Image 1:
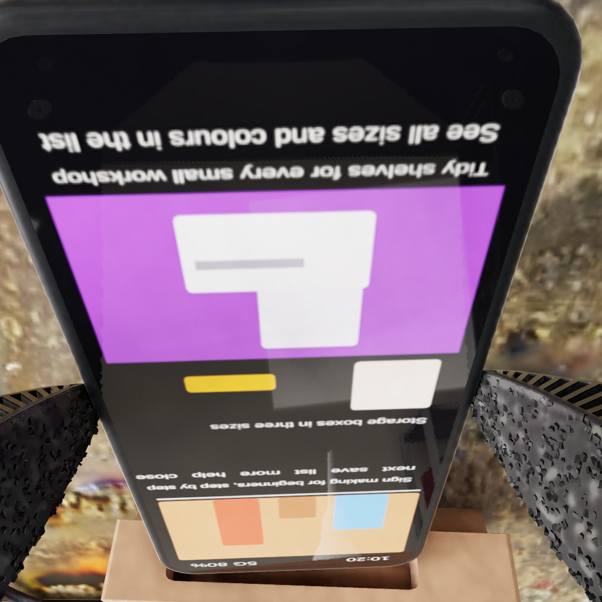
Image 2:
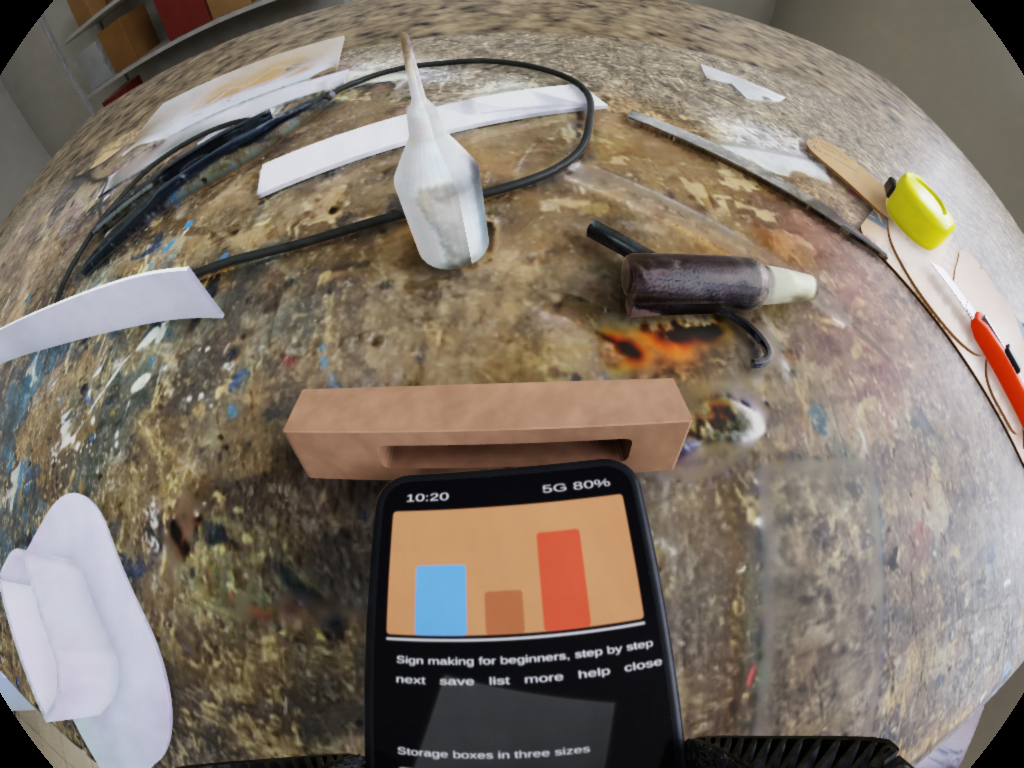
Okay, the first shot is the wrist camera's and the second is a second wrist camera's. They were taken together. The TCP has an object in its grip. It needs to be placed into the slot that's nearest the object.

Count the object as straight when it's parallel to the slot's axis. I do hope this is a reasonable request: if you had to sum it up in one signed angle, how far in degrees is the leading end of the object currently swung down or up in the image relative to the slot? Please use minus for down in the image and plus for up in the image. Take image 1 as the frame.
-10.6°
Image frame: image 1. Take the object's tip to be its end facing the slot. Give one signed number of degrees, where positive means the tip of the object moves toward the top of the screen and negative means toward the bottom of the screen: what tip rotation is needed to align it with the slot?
10.6
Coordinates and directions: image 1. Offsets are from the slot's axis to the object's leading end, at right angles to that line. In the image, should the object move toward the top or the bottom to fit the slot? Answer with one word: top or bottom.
bottom
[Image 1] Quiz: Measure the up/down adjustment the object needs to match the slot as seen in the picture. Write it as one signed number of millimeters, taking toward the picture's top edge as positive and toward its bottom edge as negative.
-1.6 mm
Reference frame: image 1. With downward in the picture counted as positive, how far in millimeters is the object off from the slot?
-1.6 mm
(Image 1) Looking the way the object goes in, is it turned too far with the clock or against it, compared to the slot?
Against it
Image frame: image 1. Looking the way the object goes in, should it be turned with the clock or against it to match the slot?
With it
